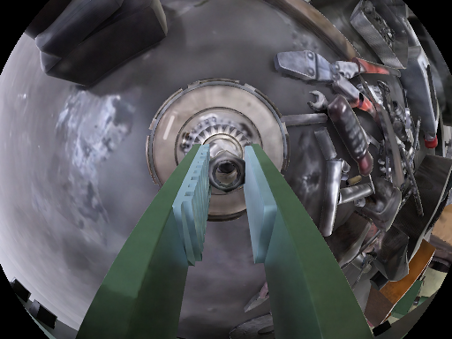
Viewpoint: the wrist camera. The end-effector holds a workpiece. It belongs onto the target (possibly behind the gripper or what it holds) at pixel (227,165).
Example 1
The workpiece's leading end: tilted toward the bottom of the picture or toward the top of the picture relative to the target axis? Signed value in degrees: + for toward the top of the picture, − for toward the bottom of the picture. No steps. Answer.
0

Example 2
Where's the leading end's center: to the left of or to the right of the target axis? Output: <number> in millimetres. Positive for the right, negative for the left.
-0.5

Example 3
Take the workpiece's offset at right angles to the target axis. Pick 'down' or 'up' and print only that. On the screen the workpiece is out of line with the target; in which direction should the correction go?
up

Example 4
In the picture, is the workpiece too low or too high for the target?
It's too low in the picture.

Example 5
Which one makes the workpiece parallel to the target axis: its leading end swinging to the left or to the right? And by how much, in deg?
left, 7 degrees

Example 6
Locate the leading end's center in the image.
[226, 169]

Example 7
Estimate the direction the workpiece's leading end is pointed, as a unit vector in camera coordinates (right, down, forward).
[0.01, -0.21, 0.98]

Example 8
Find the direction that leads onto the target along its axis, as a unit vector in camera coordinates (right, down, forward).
[-0.10, -0.21, 0.97]

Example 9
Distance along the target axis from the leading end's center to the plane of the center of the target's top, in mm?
Unclear when looking along the axis: probably 0 to 4 mm. A look from the side would settle it.

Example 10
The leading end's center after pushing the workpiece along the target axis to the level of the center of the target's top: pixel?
[226, 169]

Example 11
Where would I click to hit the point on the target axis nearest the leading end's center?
[227, 165]
